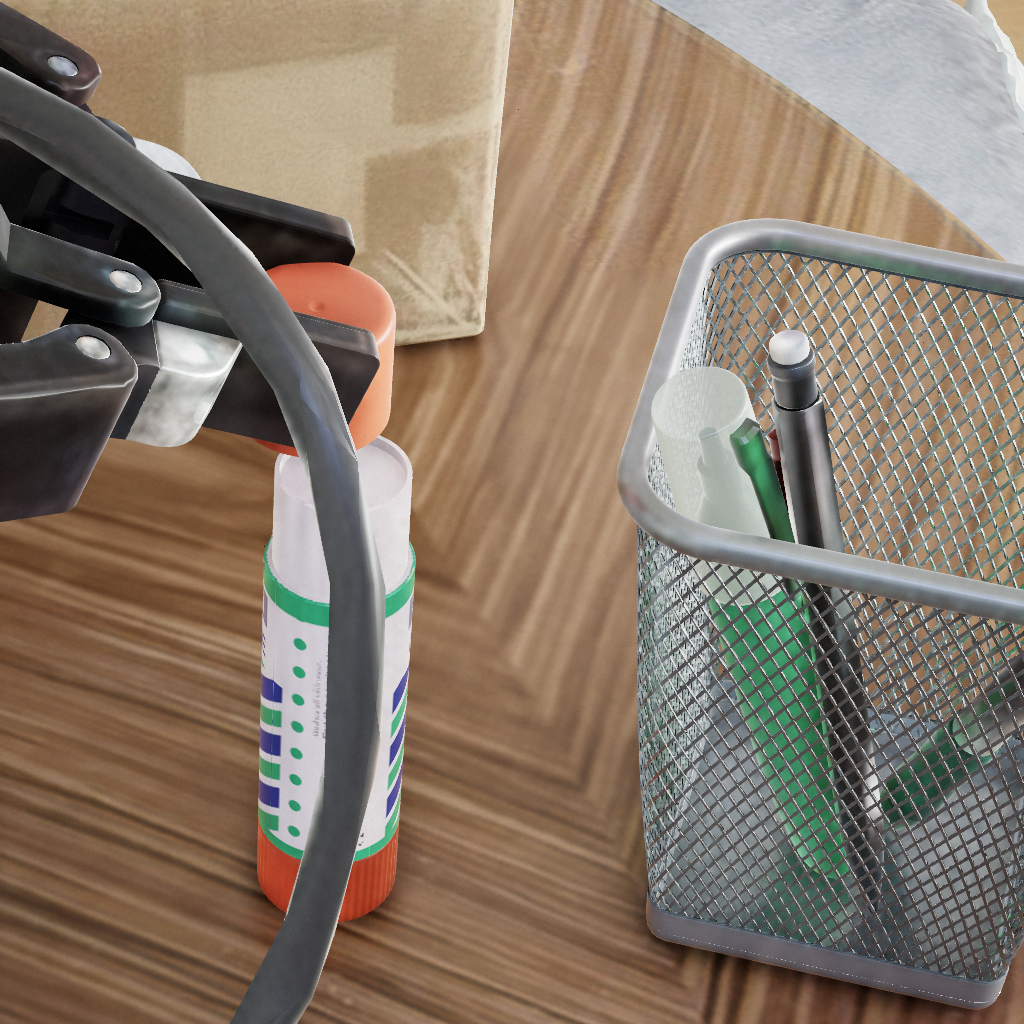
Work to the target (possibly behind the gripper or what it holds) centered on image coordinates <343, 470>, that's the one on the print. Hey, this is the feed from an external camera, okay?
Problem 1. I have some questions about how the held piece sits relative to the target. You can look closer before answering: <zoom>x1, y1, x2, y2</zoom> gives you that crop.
<zoom>140, 270, 450, 580</zoom>
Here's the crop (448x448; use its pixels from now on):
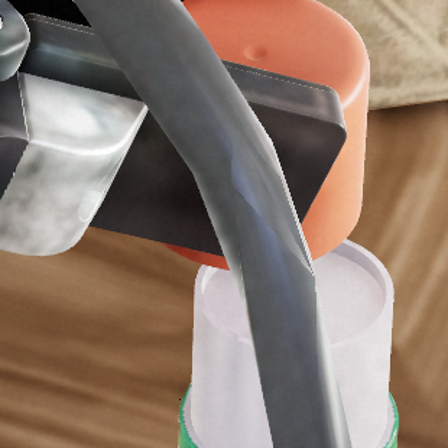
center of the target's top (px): x=294, y=289
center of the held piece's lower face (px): x=247, y=198
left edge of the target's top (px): x=193, y=285
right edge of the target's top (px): x=394, y=293
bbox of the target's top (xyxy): [194, 228, 394, 352]
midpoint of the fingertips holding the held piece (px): x=294, y=97
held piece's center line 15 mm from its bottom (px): x=253, y=97
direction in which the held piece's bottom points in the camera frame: [-0.08, 0.73, 0.67]
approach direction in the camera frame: [-0.07, 0.77, 0.63]
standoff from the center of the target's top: 12 mm
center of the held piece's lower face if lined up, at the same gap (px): x=298, y=206
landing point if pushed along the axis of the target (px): x=245, y=280
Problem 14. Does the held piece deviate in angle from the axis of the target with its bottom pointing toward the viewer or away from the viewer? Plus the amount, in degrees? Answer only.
3 deg away
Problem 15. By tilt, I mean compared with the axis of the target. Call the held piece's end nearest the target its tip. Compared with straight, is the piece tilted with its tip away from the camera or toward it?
It's tilted with its tip away from the camera.
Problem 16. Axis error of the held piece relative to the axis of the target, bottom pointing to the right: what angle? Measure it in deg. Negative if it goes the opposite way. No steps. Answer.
-1
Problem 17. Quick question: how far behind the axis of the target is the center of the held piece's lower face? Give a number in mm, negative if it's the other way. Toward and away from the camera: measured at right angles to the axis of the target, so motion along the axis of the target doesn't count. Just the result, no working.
1
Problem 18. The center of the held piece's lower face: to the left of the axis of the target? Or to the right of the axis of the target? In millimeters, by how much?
6 mm left
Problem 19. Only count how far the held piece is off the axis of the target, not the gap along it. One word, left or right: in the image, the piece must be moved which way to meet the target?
right
